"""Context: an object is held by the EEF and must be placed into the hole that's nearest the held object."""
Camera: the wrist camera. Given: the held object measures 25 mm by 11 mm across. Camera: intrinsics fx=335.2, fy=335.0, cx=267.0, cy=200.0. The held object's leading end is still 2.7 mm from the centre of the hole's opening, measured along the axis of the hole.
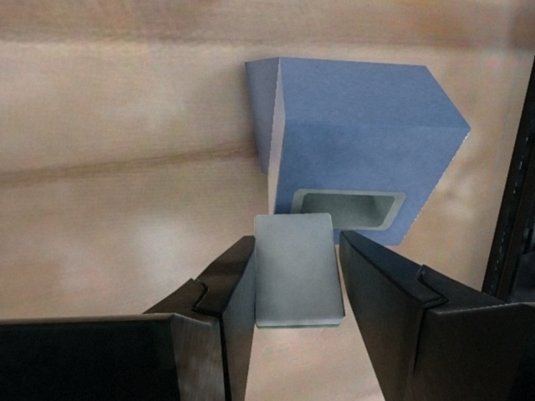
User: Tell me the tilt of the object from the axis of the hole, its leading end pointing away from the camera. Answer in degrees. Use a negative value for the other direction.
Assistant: -8

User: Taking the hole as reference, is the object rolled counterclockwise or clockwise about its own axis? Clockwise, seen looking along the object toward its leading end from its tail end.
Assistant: counterclockwise

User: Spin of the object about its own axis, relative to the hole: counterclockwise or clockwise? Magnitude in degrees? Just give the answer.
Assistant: counterclockwise, 5 degrees

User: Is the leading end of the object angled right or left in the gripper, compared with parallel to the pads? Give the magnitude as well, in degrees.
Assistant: 0 degrees

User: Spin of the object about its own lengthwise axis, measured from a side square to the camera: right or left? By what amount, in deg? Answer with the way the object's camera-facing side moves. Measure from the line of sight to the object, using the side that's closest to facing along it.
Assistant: right, 4 degrees

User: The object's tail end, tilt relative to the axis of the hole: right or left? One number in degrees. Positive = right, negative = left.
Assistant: -2

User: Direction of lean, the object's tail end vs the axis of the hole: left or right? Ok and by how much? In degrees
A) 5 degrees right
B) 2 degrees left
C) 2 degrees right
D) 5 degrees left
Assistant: B

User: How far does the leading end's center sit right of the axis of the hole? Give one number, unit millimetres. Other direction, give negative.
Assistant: -18

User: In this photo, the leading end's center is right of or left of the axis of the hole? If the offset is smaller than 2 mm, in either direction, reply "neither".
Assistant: left

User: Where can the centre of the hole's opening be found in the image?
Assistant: x=344, y=211

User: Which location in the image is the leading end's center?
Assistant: x=291, y=221

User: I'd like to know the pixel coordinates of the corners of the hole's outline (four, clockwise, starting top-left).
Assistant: x=304, y=192, x=396, y=196, x=380, y=227, x=297, y=224

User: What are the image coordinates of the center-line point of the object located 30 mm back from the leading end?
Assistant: x=298, y=310

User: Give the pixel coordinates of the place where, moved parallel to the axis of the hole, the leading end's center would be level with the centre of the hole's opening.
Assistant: x=291, y=215
